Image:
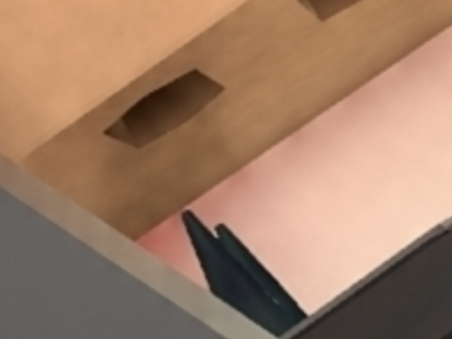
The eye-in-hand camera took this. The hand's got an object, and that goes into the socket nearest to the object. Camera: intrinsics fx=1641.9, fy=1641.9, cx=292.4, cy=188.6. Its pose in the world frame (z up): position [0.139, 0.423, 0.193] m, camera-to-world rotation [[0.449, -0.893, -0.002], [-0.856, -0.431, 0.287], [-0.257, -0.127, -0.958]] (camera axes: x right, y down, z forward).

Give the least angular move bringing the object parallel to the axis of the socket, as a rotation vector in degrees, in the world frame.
[0, 0, -1]

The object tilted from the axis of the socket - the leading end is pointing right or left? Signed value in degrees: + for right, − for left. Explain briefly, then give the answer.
Leading end at (201,218)
10 mm back along its center line: (257,307)
If it were straight, that would be at (255,308)
The difference has a component of 1.9 px right
At about 10.83 px/mm, that's 1.9 / 10.83 = 0.2 mm
Its tail end leans asin(0.2 / 10) = 1° that way, so its leading end points left
Answer: -1

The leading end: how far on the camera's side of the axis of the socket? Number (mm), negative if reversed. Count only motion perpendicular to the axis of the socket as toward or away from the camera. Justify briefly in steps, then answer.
Leading end at (201,218), socket at (165,110)
Gap along the axis ≈ 12.1 mm
Pushed straight in, it lands at (139,114)
Its miss has a component of 9.9 px closer to the camera
Scale that way ≈ 3.4 px/mm
Offset = 9.9 / 3.4 = 2.9 mm
Answer: 2.9

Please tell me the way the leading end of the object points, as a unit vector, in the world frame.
[0.49, 0.87, 0.01]

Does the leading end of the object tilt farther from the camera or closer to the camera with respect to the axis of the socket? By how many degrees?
0 degrees

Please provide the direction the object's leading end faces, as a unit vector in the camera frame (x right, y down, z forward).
[-0.53, -0.82, 0.24]

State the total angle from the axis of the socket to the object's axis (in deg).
1 degree
